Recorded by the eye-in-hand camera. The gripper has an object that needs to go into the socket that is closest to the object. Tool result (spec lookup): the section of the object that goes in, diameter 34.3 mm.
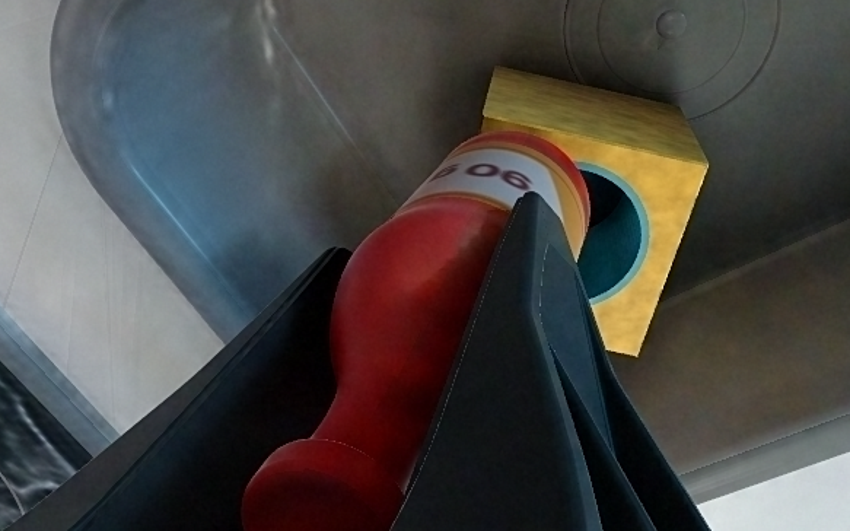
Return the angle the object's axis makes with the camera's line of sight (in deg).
23

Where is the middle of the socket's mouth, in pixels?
(565, 238)

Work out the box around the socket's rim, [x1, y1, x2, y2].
[491, 168, 641, 302]

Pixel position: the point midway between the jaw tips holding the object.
(433, 234)

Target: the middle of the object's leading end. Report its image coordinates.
(511, 204)

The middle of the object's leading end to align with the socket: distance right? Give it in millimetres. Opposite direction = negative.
12.3

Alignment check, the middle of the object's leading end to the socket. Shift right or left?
Right

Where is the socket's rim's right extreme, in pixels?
(641, 240)

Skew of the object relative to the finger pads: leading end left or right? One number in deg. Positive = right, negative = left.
0

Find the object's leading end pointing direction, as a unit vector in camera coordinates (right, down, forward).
[0.28, -0.38, 0.88]

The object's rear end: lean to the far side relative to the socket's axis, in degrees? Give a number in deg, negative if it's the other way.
-3

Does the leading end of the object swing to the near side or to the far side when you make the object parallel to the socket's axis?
Near side

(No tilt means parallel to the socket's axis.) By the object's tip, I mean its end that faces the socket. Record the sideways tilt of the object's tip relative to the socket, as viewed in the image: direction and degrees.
Right, 9°

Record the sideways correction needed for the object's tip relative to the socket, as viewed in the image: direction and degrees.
Left, 9°

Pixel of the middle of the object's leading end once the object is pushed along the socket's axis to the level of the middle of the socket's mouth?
(514, 178)

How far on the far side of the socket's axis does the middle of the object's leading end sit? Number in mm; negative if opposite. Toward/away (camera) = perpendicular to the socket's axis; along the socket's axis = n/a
-15.1

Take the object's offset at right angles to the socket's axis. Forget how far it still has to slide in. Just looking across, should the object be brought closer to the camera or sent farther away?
farther away

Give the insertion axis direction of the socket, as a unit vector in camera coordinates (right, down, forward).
[0.12, -0.44, 0.89]

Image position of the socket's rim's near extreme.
(568, 168)

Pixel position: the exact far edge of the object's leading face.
(509, 275)

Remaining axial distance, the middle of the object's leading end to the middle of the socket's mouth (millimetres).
15.5 mm

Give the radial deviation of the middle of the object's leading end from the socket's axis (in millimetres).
19.5
